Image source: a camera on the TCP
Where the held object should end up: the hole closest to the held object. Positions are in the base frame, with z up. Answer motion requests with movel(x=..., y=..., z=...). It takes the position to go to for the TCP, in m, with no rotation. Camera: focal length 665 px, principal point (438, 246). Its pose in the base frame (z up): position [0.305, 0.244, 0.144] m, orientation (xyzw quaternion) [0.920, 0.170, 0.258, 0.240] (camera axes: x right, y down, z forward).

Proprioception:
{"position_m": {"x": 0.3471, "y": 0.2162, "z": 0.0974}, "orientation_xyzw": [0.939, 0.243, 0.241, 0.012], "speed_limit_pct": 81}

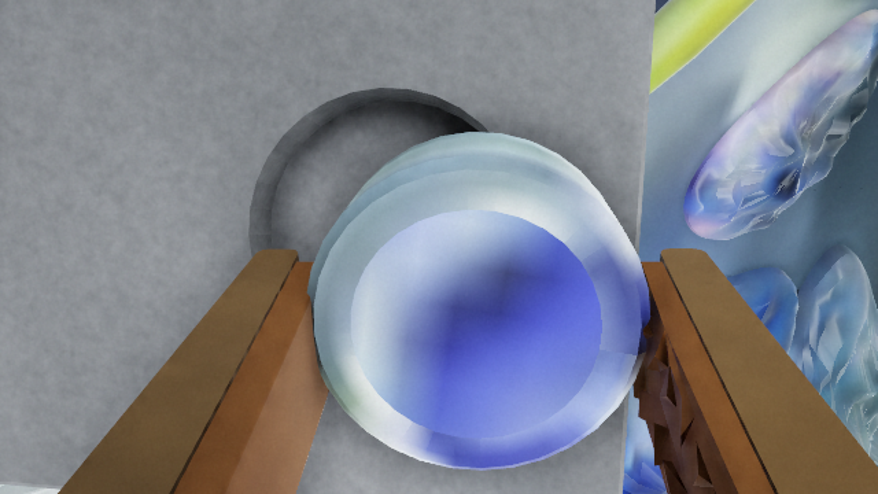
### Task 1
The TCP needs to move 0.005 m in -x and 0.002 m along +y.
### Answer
movel(x=0.3421, y=0.2182, z=0.0974)
